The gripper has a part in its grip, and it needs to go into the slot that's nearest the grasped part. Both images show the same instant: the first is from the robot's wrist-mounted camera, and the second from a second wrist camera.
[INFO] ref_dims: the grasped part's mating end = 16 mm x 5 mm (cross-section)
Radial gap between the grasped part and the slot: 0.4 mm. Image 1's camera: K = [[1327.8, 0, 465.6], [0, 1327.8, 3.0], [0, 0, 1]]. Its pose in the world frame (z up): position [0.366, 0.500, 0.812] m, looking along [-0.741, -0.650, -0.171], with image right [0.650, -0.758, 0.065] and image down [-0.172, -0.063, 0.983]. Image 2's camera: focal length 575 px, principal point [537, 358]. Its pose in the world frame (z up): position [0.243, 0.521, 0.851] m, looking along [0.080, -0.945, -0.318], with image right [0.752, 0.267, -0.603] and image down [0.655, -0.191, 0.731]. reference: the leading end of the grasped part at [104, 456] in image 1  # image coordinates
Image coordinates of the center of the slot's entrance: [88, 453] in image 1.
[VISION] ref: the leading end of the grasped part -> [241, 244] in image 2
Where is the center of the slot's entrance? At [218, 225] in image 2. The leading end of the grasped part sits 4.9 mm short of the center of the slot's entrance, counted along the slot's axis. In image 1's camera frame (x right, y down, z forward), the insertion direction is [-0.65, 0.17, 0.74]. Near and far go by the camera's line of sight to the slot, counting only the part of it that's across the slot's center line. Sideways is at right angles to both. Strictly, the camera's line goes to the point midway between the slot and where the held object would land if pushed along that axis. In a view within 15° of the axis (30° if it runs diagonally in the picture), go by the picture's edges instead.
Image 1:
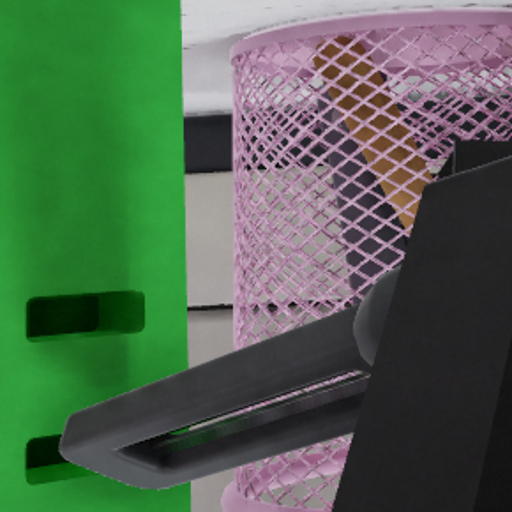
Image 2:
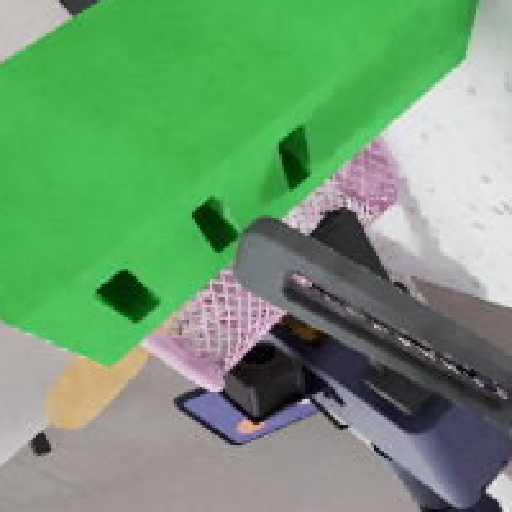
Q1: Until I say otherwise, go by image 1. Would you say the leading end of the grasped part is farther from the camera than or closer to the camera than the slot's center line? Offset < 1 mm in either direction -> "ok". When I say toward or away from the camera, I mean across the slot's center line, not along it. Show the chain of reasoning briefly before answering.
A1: Image 1: leading end at [104, 456], slot at [88, 453]
Image 2: leading end at [241, 244], slot at [218, 225]
Let g be the gap along the axis, d the offset away from image 1's camera, and s the offset downward in image 1
s ≈ 0.1 mm
In image 1 it looks 2.0 mm out along the axis: 0.44 g + 0.9 d = 2.0
In image 2 it looks 4.4 mm out along the axis: 0.91 g + 0.38 d - 0.18 s = 4.4
Solving: g = 4.9 mm, d = -0.2 mm
=> ok
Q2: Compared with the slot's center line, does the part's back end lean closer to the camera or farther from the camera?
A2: farther
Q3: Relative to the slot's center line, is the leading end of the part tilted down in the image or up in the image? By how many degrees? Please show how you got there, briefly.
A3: Leading end at [104, 456]
50 mm back along its center line: [365, 368]
If it were straight, that would be at [329, 497]
The difference has a component of 134.4 px up in the image
At about 10.32 px/mm, that's 134.4 / 10.32 = 13.0 mm
Its back end leans asin(13.0 / 50) = 15° that way, so its leading end points down in the image
=> 15° down
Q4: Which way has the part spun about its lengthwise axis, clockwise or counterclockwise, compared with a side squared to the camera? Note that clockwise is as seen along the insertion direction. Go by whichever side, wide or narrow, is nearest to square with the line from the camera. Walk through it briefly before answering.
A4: Across its leading end, its midline runs from [98, 476] to [109, 437]
Square to the camera, that would run from [108, 476] to [99, 436]
So it's rolled about 34° clockwise
=> clockwise
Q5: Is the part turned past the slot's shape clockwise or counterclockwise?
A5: clockwise
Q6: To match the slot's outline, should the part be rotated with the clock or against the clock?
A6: against
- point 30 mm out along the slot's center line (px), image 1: [204, 473]
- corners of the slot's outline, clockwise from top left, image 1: [25, 439], [146, 421], [147, 466], [25, 486]
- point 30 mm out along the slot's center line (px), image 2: [359, 344]
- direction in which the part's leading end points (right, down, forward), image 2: [-0.83, -0.49, -0.27]
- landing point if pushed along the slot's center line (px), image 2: [218, 224]
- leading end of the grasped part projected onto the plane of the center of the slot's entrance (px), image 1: [87, 453]
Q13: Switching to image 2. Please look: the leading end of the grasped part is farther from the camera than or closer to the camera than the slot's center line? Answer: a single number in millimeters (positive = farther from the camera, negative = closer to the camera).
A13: -0.1
